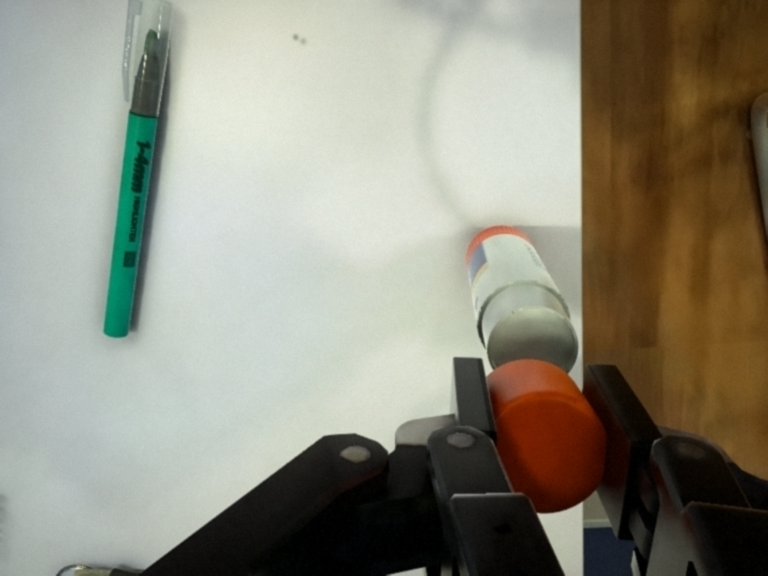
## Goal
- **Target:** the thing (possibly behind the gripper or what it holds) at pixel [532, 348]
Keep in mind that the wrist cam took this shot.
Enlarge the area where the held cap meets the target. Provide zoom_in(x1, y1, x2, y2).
zoom_in(400, 200, 690, 490)
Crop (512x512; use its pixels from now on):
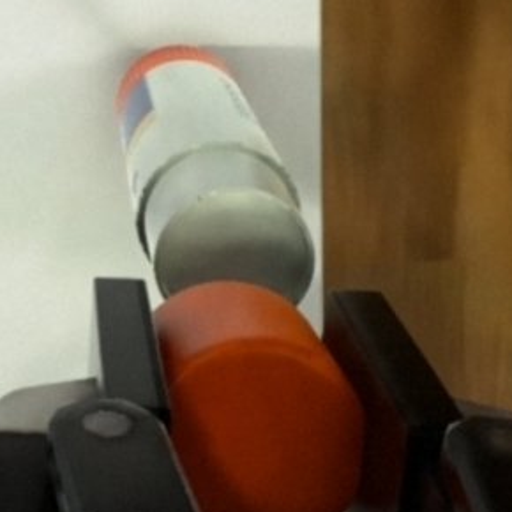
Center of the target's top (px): (233, 262)
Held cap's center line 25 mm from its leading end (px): (255, 450)
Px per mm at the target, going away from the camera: 6.2
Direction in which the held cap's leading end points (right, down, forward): [0.06, -0.17, 0.98]
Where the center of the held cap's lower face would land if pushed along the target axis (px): (209, 321)
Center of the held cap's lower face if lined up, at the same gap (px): (252, 313)
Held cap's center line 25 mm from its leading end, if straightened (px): (251, 473)
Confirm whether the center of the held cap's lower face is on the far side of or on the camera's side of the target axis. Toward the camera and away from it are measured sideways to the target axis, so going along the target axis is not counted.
Far side
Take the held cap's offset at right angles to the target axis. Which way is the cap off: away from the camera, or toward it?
away
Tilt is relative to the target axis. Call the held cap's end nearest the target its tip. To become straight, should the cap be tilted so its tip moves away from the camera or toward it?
It should be tilted so its tip moves toward the camera.
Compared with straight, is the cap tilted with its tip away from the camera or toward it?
It's tilted with its tip away from the camera.
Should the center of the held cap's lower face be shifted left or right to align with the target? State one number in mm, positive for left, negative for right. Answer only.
-6
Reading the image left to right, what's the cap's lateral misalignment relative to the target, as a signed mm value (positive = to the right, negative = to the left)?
-6 mm
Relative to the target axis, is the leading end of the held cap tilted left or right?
Left
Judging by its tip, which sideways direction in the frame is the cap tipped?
Left
